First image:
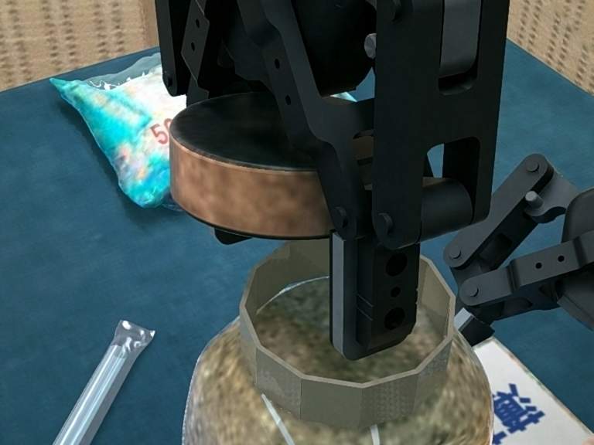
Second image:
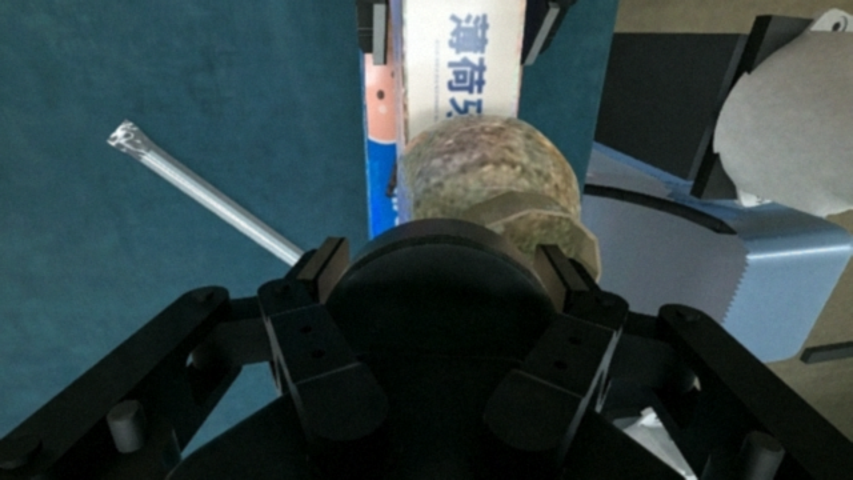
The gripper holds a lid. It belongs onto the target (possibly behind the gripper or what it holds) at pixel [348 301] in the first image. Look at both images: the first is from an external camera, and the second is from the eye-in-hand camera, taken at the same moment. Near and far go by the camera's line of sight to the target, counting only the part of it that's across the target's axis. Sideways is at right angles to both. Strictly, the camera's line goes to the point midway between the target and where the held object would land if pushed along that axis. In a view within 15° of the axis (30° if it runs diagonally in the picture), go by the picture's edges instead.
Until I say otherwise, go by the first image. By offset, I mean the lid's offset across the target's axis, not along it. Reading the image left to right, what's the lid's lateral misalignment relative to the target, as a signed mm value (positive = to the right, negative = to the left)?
-18.8 mm
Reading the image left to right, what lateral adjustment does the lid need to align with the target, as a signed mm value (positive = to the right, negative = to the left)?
+18.8 mm
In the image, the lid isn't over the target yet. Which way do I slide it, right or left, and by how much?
Right, 18.8 mm
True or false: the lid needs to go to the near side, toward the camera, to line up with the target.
True
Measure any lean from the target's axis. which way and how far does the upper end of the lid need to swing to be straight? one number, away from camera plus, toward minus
-16.3°
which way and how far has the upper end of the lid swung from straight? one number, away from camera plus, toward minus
+16.3°
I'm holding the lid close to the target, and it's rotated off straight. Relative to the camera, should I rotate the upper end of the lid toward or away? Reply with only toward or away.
toward
